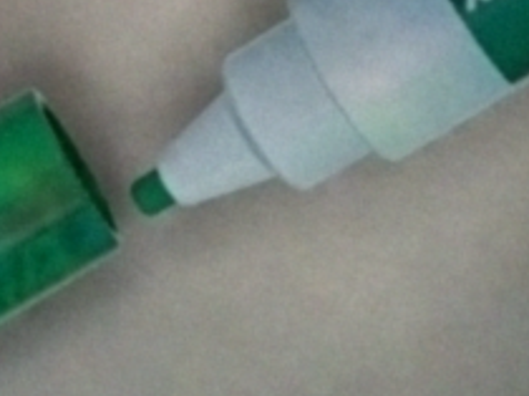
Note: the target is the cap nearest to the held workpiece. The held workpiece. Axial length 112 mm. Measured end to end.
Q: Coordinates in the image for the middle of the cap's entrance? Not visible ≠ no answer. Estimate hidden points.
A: [79, 167]

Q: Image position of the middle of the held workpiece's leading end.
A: [139, 201]

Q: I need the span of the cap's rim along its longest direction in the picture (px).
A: 152 px

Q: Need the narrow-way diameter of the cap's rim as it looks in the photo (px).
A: 14 px

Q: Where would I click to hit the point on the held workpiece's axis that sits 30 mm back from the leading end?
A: [421, 28]

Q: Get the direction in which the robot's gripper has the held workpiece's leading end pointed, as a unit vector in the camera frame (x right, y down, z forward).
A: [-0.83, 0.53, 0.20]

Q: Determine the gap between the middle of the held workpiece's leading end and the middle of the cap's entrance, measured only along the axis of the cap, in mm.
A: 3.4 mm

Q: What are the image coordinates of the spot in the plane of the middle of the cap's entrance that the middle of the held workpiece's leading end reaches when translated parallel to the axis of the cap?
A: [105, 221]

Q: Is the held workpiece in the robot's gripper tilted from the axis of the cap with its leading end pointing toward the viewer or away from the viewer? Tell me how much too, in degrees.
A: Away, 15 degrees

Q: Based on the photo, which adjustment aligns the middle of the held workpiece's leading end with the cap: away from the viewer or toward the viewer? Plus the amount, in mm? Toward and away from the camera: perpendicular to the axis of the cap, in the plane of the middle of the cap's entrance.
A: Can't tell exactly from this view: somewhere between 5.0 mm toward and 6.0 mm away. A closer look or another angle would help.

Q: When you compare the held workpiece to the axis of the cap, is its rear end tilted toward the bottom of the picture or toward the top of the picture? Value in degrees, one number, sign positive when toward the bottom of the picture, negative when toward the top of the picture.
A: -1
